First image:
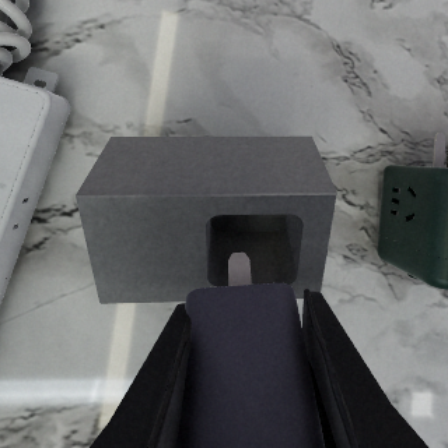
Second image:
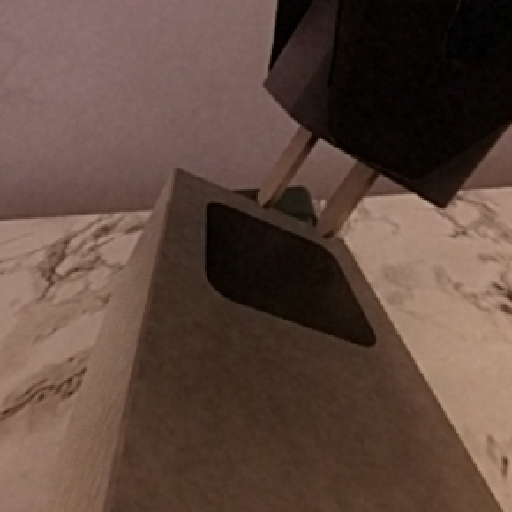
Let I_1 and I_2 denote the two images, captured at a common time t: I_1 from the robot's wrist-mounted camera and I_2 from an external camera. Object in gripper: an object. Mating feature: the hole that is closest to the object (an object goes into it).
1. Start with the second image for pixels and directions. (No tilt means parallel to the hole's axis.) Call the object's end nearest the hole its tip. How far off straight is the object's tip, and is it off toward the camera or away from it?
2.2°, toward the camera

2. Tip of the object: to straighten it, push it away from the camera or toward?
Away

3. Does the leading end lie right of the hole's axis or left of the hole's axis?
left

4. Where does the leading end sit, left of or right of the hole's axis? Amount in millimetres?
left, 3.1 mm

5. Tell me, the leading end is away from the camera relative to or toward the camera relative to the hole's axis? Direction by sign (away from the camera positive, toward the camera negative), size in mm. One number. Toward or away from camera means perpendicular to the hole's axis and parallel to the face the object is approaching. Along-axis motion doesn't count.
-7.5

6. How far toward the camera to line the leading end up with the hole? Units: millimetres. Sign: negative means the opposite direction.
-7.5

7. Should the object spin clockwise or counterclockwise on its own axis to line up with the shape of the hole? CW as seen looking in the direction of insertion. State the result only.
clockwise

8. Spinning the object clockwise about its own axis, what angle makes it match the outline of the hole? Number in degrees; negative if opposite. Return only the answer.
2.9

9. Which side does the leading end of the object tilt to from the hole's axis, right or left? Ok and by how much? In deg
left, 3.0 degrees

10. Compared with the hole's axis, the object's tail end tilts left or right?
right

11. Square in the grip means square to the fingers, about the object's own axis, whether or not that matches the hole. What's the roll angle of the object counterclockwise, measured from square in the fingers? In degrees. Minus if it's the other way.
0.6
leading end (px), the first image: [239, 267]
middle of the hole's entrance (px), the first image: [253, 252]
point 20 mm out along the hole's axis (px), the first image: [258, 305]
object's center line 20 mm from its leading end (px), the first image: [242, 334]
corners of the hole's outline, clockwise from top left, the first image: [205, 215], [304, 213], [296, 285], [207, 287]
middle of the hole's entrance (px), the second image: [284, 265]
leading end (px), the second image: [292, 219]
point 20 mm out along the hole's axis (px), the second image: [337, 179]
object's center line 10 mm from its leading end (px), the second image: [324, 172]
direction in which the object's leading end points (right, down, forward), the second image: [-0.53, 0.82, 0.20]
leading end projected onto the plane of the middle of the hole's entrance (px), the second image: [260, 271]
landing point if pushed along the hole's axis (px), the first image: [238, 239]
